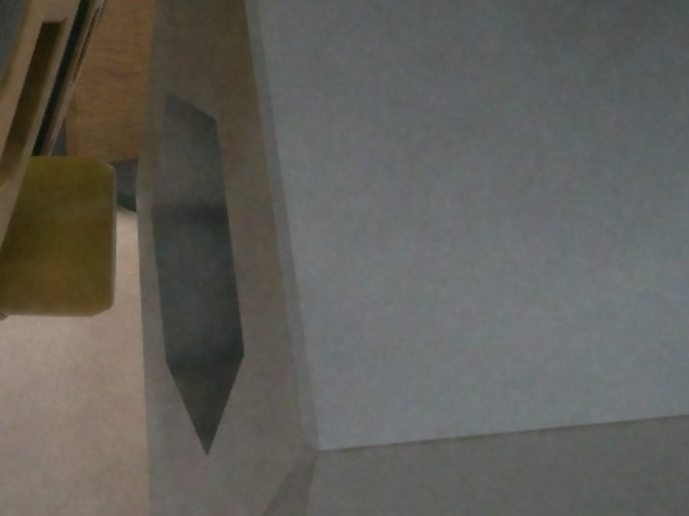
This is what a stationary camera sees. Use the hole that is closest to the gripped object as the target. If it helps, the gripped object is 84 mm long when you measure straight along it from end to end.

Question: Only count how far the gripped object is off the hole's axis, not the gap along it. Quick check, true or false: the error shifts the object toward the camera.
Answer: False
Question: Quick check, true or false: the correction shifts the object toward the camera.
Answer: True
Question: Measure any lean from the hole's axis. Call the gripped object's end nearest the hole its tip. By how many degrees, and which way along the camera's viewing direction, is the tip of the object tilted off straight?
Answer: 9° toward the camera
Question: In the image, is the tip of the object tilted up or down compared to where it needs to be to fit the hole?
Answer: down
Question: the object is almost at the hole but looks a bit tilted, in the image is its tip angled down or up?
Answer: its tip is angled down.
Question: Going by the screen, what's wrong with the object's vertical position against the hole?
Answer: It's high
